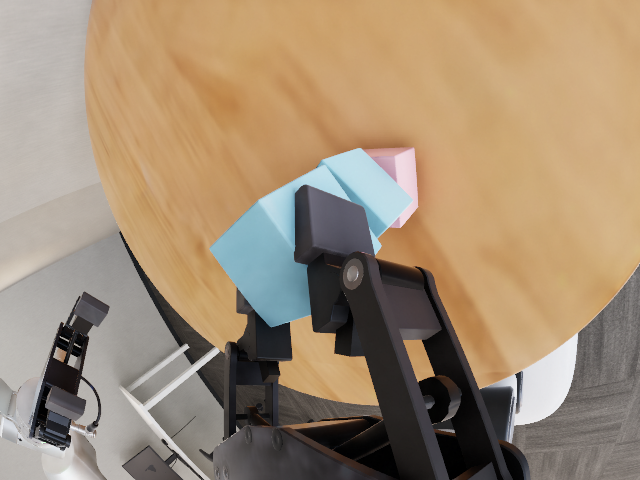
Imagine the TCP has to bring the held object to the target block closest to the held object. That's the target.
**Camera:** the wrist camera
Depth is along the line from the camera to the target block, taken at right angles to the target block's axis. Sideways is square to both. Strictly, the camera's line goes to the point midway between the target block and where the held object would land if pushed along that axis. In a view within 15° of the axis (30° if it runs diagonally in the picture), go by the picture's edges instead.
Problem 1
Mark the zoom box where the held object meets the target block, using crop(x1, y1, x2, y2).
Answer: crop(200, 90, 400, 290)
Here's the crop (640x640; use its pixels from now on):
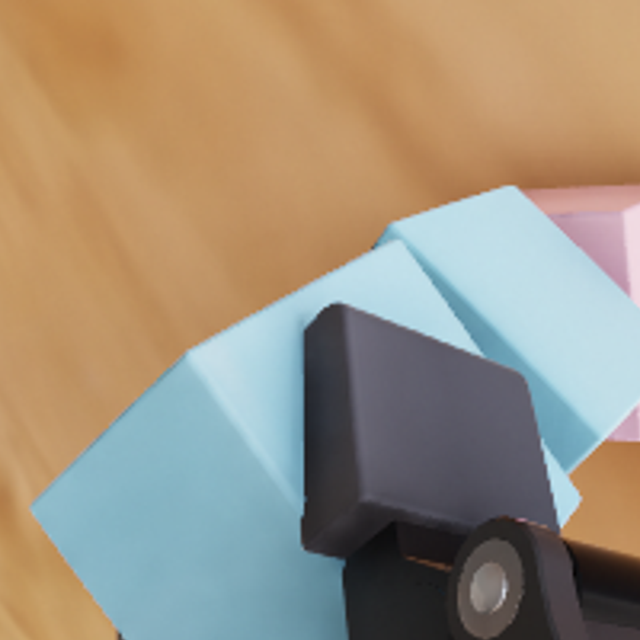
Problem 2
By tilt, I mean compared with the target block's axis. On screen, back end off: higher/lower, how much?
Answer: Lower, 4.1°
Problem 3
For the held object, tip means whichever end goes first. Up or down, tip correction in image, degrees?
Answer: Down 4.1°
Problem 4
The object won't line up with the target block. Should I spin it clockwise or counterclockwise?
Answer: Spin it 13.9° counterclockwise.
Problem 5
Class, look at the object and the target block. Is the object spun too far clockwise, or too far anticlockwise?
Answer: clockwise
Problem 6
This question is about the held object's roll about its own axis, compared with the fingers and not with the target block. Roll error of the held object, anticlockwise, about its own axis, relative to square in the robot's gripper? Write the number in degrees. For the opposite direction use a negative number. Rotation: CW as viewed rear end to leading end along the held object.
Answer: -8.0
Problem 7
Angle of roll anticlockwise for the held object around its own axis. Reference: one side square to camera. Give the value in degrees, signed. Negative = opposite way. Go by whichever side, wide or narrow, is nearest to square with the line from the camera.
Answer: -6.0
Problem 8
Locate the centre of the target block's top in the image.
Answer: [413, 421]
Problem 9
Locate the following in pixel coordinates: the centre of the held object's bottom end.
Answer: [389, 433]
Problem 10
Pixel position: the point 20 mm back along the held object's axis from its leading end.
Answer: [274, 530]
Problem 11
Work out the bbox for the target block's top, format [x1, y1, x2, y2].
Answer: [255, 219, 606, 599]
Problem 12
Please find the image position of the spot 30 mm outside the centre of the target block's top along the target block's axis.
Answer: [231, 545]
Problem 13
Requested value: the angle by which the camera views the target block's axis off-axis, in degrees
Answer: 36.8
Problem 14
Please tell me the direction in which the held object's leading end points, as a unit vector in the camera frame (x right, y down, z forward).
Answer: [0.50, -0.45, 0.74]
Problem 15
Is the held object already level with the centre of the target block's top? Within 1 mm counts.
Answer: No
